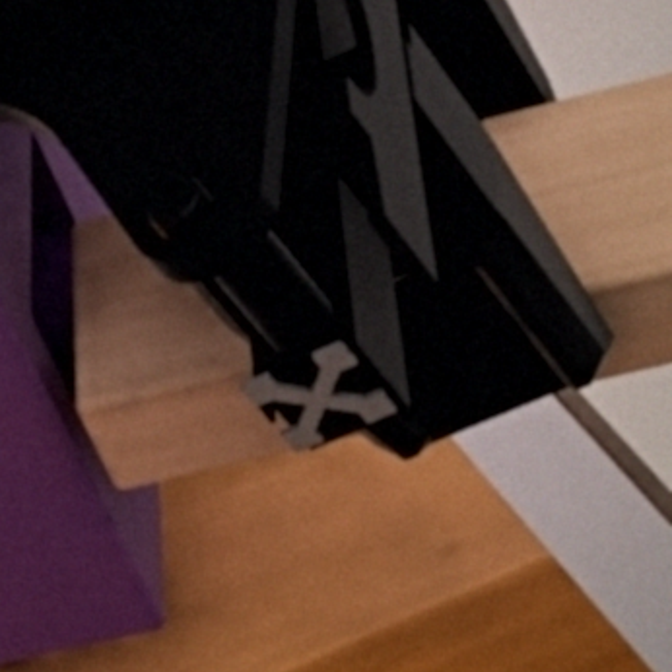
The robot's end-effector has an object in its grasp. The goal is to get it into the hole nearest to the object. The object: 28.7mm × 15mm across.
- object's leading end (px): (92, 355)
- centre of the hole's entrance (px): (55, 267)
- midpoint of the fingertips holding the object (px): (491, 291)
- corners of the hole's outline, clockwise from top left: (31, 127), (77, 224), (79, 413), (30, 316)
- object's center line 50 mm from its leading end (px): (534, 248)
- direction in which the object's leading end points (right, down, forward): [-0.95, 0.24, 0.22]
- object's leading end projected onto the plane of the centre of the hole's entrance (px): (63, 362)
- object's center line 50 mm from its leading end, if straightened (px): (534, 250)

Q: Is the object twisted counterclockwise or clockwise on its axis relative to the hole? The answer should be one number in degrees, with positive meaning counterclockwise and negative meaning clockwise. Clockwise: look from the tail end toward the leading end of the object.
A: 0

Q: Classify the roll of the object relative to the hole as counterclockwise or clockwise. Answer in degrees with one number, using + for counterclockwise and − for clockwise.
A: 0

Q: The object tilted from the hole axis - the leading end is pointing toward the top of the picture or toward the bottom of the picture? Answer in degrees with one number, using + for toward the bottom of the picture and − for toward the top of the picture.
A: 0

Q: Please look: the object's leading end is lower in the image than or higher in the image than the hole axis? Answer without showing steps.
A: lower

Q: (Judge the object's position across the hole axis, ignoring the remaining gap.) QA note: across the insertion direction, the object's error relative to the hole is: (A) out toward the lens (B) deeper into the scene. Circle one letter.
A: A

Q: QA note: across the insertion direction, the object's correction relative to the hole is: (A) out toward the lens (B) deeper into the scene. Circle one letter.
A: B
